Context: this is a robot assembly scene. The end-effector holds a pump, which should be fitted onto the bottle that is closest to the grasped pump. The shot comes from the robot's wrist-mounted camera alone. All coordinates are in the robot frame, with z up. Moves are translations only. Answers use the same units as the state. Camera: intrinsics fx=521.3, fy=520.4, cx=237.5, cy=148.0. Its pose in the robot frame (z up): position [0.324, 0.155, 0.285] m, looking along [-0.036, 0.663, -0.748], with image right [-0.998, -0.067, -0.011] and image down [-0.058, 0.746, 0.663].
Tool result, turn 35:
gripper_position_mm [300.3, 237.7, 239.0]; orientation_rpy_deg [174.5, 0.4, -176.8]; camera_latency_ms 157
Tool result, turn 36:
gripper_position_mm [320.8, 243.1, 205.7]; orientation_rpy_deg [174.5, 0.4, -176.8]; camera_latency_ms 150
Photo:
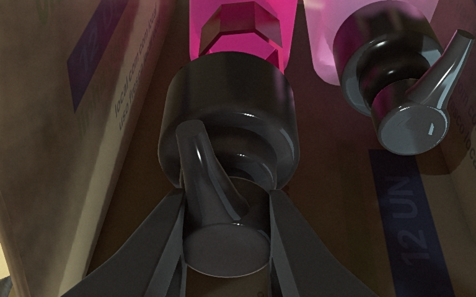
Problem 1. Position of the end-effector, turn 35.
[300.3, 237.7, 239.0]
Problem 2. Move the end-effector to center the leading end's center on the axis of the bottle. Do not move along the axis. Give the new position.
[317.2, 251.0, 205.7]
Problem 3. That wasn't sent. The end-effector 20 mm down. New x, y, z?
[320.8, 243.1, 185.7]
